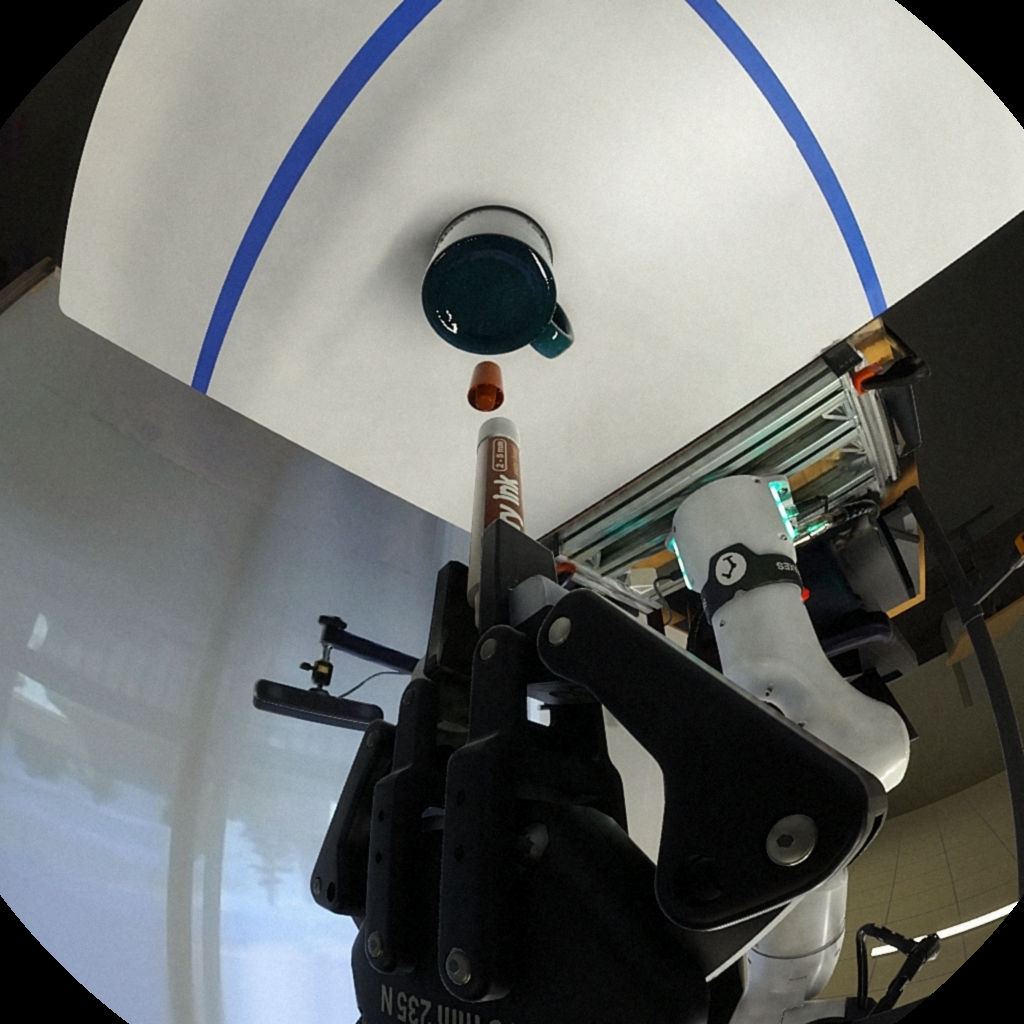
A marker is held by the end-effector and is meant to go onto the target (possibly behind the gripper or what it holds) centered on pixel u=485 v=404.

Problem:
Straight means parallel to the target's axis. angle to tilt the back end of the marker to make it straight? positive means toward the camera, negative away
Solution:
-13°

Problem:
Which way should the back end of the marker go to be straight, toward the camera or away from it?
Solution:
Away from the camera, by 13°.

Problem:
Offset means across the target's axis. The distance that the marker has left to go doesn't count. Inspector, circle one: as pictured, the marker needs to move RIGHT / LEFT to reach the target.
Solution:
Left

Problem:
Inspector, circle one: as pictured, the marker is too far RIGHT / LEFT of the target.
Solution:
Right
